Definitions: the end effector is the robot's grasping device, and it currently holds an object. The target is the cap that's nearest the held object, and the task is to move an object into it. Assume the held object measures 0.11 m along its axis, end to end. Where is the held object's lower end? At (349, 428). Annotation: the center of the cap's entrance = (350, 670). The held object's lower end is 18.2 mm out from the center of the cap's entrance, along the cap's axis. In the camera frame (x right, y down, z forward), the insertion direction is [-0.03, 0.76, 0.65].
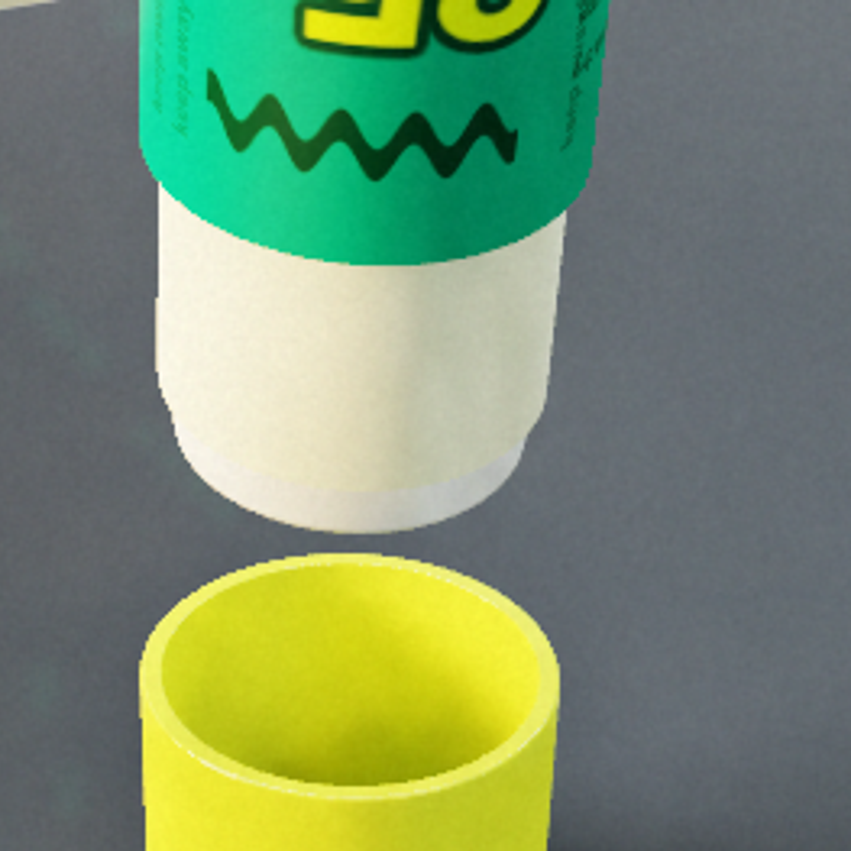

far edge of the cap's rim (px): (352, 563)
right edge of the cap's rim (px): (540, 675)
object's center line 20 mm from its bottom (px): (363, 184)
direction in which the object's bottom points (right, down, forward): [-0.06, 0.70, 0.71]
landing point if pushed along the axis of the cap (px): (345, 640)
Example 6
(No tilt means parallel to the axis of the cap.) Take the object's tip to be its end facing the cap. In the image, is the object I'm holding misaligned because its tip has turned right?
No
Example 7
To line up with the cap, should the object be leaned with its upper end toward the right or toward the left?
Its upper end should be leaned toward the left.
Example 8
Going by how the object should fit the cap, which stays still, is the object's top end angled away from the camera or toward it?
The top end is angled 5 degrees toward the camera.
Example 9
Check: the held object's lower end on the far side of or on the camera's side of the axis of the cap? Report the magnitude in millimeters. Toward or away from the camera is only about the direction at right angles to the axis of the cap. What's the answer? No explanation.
3.8 mm to the far side
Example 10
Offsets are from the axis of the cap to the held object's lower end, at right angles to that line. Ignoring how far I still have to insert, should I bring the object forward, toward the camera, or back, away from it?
I should bring it forward.
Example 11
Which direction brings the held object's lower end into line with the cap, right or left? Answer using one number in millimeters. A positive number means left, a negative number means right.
-0.4
